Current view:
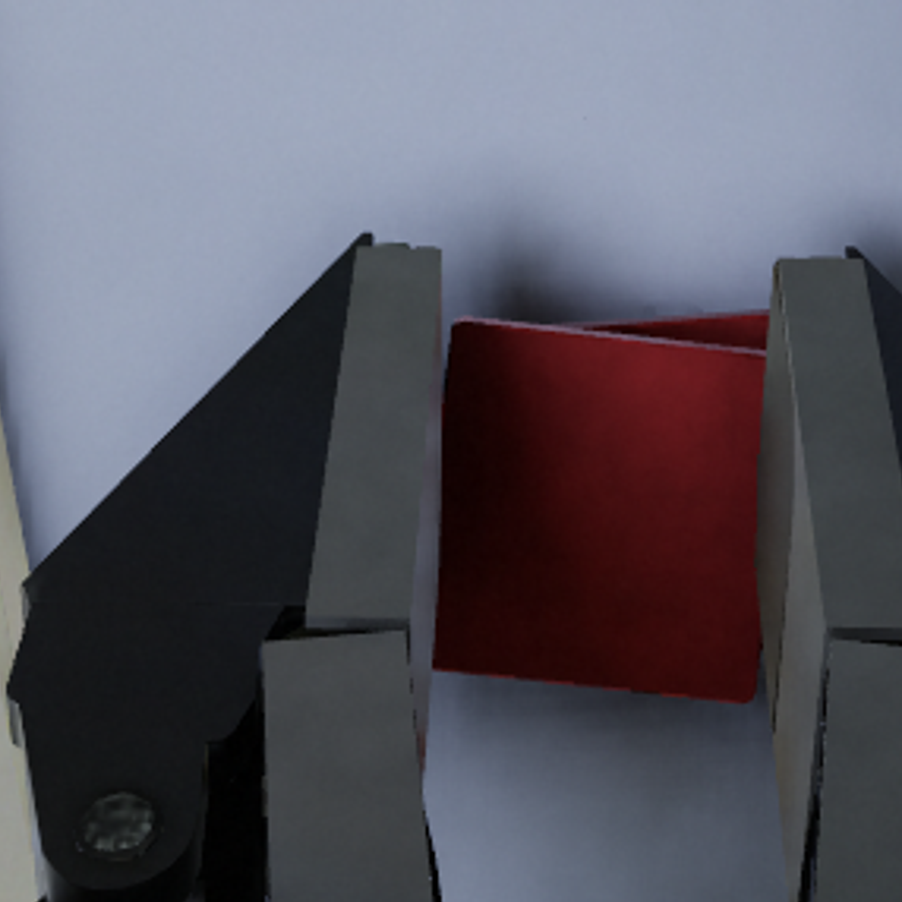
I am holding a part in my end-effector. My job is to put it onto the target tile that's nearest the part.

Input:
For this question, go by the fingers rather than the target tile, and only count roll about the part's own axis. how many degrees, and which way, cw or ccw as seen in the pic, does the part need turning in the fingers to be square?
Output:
5° ccw
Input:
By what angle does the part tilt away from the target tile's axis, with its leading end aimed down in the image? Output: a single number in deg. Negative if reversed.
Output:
2
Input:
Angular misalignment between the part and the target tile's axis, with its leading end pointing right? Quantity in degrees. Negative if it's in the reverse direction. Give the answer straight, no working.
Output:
-15
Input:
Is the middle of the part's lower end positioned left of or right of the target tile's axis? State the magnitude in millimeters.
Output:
Left, 0.7 mm
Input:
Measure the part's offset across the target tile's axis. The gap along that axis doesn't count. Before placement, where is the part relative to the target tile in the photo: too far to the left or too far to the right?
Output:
It's too far to the left.
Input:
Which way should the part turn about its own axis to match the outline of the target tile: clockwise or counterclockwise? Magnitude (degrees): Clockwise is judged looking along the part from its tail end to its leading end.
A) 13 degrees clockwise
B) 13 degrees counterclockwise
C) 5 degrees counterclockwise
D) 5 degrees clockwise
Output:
B
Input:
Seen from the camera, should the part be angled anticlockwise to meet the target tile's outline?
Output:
Yes
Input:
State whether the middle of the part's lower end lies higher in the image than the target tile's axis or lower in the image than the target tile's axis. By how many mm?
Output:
Higher, 0.5 mm
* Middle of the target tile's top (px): (629, 490)
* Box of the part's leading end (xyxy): [411, 314, 790, 694]
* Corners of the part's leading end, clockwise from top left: (453, 314), (790, 352), (751, 694), (411, 657)
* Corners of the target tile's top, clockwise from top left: (453, 335), (774, 312), (811, 652), (487, 665)
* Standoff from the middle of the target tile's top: 6.3 mm
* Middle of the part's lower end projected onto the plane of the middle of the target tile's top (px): (620, 484)
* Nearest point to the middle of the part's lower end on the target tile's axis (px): (610, 511)
